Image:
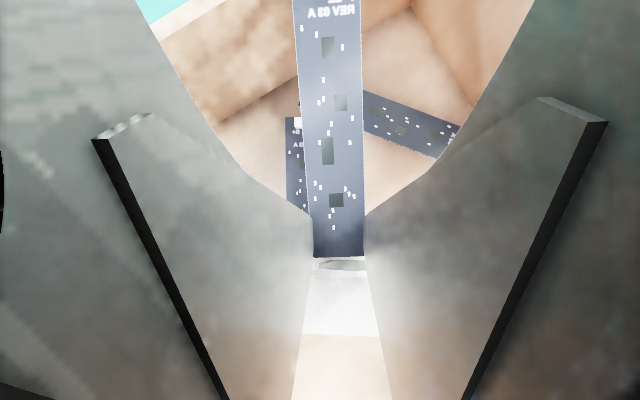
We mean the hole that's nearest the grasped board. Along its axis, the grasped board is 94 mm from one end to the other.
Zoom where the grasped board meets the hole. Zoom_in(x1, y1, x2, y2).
zoom_in(190, 50, 440, 300)
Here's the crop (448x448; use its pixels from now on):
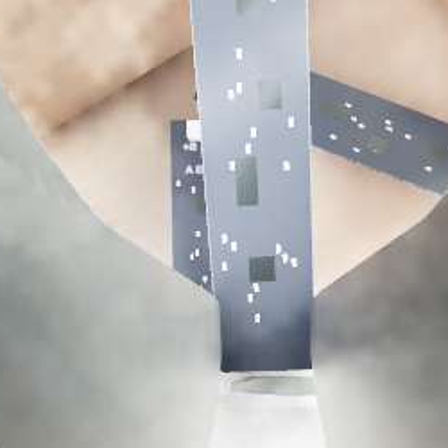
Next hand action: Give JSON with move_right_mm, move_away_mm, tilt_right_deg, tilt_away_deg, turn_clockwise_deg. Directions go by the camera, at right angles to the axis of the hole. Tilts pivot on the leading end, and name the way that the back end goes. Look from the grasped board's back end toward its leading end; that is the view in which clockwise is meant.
{"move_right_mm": 7.3, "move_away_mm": -1.0, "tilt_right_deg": 4, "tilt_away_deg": -2, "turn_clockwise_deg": 0}
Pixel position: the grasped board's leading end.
(267,370)
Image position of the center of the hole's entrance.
(302,386)
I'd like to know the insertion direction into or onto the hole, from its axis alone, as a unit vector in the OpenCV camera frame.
[0.00, 0.94, 0.33]
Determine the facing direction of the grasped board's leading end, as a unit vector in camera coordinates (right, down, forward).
[0.06, 0.96, 0.29]
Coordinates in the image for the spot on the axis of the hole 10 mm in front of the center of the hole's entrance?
(304,342)
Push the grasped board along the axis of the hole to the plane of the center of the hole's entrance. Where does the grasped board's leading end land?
(266,381)
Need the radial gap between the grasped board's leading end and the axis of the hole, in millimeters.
7.3
